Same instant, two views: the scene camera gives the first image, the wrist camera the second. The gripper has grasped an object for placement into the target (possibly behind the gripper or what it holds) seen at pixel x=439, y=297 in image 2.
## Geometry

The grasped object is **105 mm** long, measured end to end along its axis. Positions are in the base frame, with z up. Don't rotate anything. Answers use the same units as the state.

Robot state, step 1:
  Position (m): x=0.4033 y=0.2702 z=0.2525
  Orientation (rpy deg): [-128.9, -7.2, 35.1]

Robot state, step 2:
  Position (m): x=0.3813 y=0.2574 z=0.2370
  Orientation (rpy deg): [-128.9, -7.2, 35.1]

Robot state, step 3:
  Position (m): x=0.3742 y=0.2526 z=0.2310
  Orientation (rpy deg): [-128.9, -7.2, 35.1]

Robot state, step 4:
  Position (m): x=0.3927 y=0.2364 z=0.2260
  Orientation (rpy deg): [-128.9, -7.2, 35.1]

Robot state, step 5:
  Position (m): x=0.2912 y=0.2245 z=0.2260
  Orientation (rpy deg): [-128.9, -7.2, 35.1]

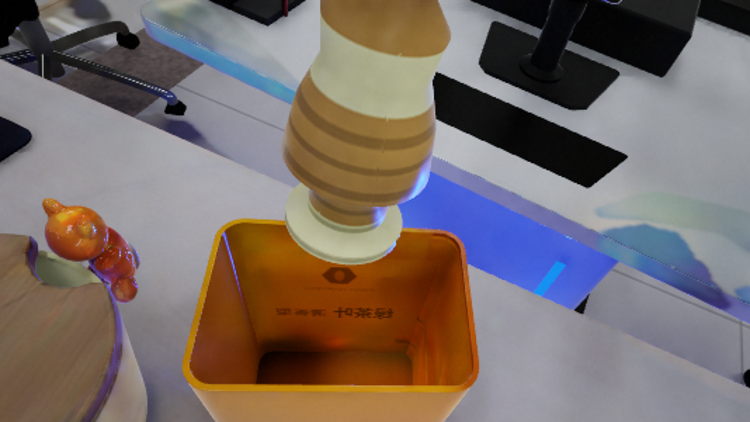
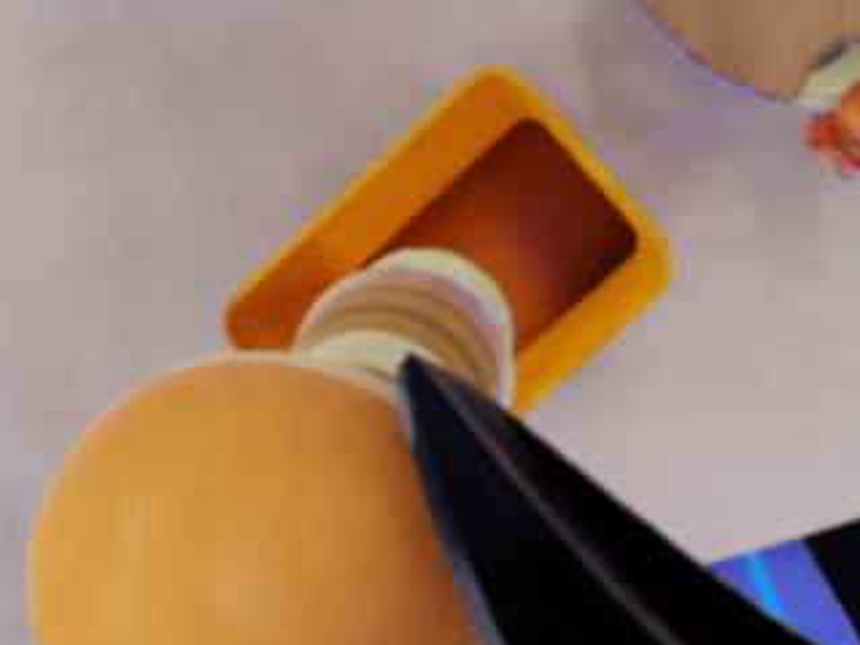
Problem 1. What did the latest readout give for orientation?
[-128.9, -7.2, 35.1]

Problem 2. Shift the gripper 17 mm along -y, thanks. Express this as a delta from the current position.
x=0.0000 y=-0.0170 z=0.0000

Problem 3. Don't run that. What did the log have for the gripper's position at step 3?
x=0.3742 y=0.2526 z=0.2310
